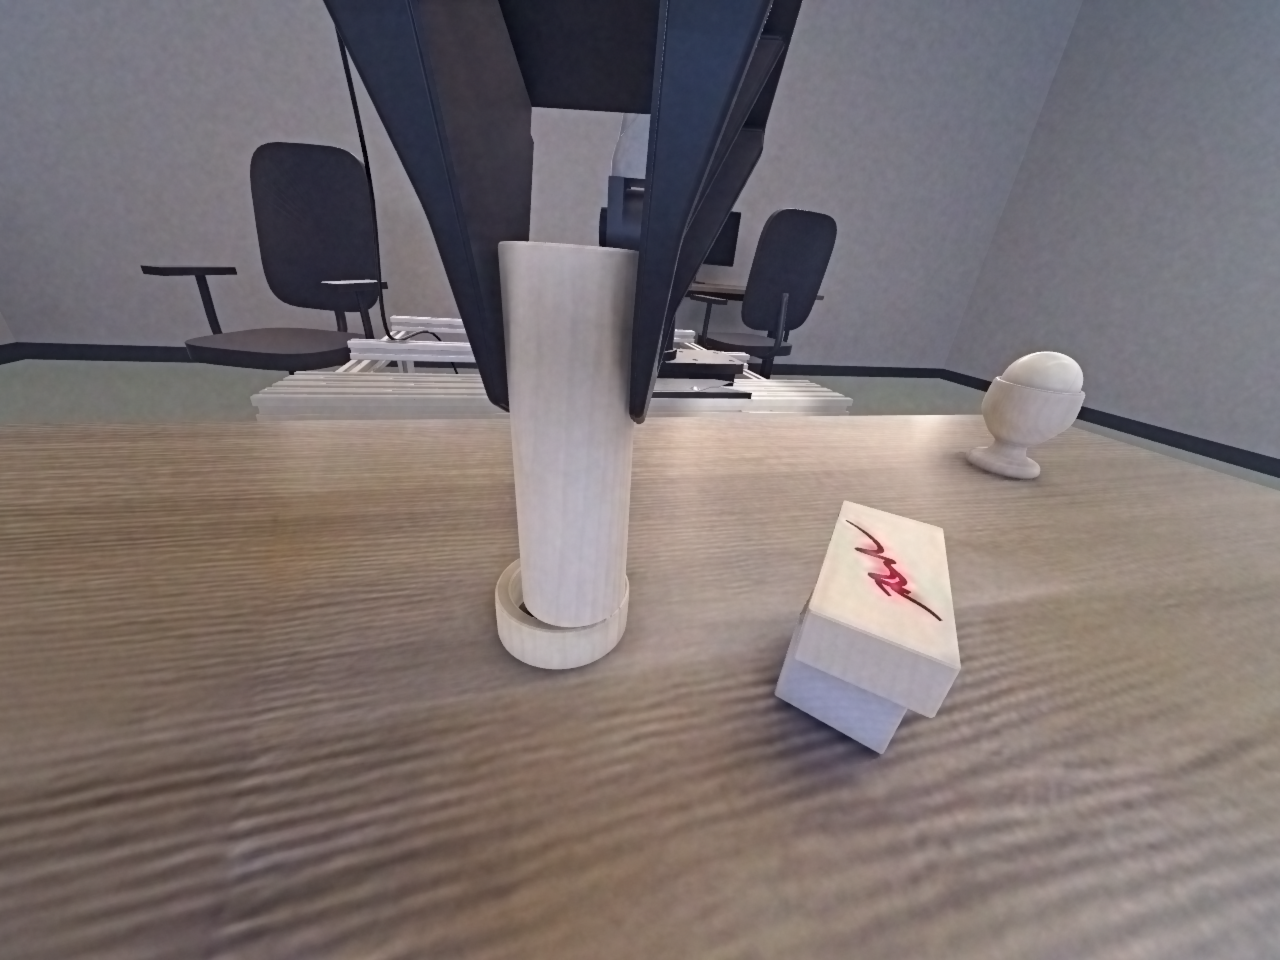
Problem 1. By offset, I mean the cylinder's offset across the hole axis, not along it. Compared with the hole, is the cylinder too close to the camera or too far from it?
Too close
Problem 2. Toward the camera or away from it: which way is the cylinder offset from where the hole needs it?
Toward
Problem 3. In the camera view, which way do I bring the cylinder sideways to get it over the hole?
To the left
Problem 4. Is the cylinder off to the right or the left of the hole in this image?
The right
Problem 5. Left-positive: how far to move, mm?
3.3 mm
